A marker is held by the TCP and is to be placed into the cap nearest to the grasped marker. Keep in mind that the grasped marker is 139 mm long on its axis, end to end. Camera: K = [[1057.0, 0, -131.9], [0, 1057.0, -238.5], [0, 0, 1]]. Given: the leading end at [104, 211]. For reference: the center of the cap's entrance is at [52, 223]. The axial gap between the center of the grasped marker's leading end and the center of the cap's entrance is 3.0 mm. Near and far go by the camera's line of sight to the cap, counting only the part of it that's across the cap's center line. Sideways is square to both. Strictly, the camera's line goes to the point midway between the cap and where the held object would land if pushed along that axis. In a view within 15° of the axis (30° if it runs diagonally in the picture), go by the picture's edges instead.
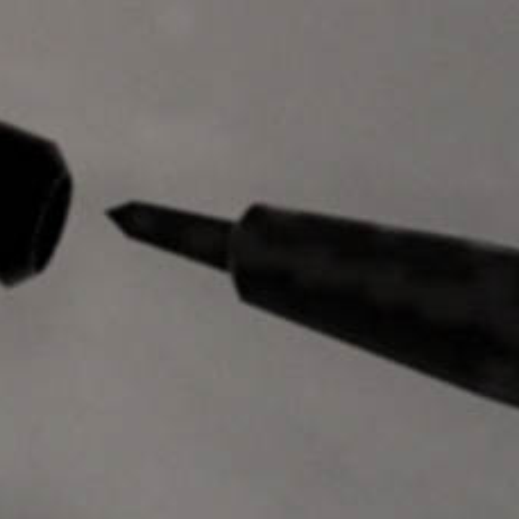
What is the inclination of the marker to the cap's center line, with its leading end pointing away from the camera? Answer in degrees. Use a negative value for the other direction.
12
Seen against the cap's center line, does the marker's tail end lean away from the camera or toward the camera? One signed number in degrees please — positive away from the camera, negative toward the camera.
-12
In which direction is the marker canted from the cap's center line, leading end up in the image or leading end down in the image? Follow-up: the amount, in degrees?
Down, 7 degrees
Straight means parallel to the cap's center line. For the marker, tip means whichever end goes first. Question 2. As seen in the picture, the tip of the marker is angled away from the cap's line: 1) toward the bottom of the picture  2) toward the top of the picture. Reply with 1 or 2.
1
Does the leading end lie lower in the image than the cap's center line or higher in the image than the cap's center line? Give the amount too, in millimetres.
Higher, 2.0 mm
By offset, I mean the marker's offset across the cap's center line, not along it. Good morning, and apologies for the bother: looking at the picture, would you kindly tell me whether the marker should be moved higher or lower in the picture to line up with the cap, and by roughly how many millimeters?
Lower, by 2.0 mm
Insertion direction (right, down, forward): [-0.85, -0.20, 0.49]
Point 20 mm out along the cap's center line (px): [363, 360]
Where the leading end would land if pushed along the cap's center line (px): [63, 194]
